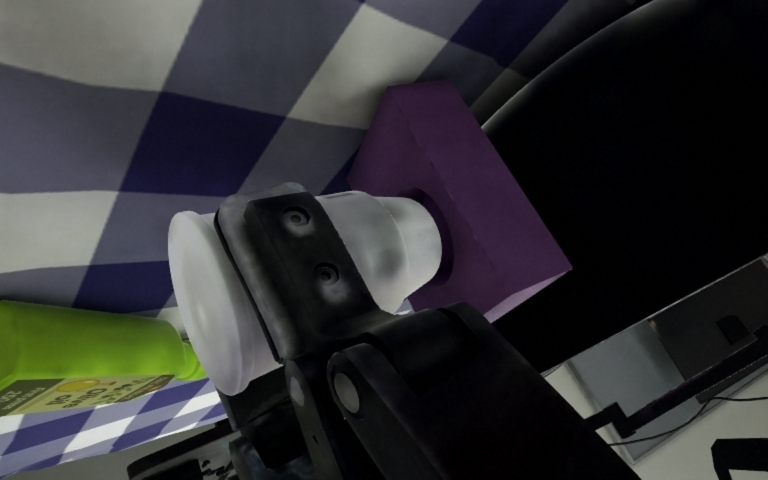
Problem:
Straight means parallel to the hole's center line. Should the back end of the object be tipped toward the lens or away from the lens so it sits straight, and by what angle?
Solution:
Away from the lens, 8°
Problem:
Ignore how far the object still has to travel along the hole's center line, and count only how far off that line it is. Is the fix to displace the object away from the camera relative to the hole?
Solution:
Yes
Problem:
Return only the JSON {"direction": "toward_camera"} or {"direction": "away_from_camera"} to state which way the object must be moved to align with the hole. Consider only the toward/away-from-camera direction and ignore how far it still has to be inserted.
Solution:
{"direction": "away_from_camera"}
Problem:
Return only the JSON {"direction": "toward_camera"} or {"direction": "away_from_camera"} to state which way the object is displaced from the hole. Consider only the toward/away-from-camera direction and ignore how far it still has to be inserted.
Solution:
{"direction": "toward_camera"}
